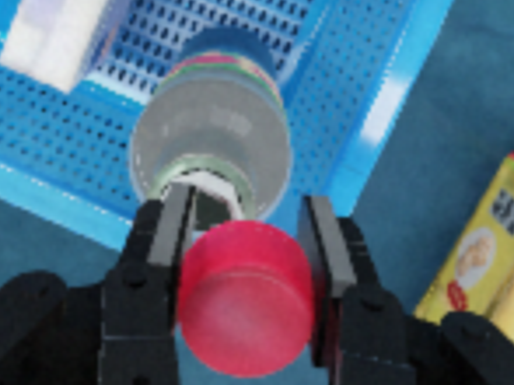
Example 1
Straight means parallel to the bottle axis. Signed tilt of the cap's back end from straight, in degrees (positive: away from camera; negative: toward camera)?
+9°
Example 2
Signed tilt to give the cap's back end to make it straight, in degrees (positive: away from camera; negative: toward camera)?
-9°
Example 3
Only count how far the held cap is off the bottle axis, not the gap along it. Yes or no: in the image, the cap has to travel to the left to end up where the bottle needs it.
Yes
